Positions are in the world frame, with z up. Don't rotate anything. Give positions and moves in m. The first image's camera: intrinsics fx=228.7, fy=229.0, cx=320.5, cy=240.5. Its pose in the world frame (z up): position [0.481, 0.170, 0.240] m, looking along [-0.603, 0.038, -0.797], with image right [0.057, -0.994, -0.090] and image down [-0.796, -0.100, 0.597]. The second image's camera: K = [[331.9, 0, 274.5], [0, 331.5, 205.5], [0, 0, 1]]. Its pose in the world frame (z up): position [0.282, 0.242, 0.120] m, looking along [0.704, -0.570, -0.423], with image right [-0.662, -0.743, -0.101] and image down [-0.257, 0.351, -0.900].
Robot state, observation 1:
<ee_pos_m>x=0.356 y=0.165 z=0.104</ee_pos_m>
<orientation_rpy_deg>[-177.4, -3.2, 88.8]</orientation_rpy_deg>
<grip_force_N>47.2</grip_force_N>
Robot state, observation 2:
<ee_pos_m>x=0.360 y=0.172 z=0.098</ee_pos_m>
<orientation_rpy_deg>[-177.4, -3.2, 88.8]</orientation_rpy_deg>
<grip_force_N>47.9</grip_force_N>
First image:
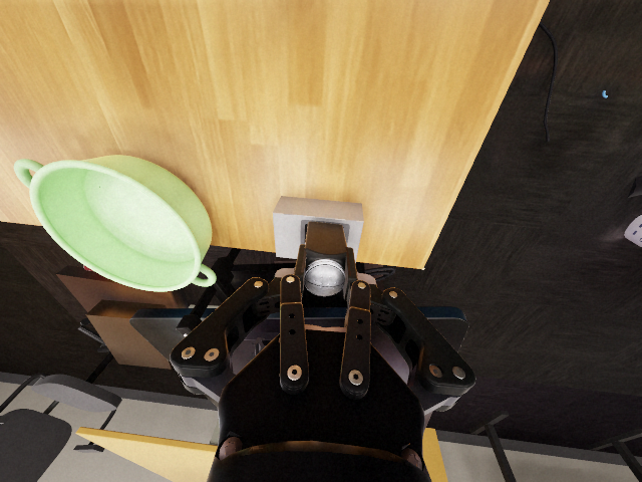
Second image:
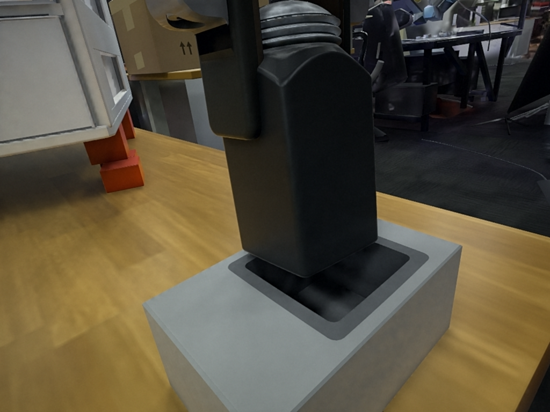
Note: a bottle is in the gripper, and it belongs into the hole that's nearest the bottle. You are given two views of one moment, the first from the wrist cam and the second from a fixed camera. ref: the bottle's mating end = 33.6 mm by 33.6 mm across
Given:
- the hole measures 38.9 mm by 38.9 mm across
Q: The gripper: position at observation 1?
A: x=0.356 y=0.165 z=0.104
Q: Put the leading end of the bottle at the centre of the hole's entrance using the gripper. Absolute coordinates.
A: x=0.353 y=0.172 z=0.095
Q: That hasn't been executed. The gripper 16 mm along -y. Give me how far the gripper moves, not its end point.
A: x=0.000 y=-0.016 z=0.000
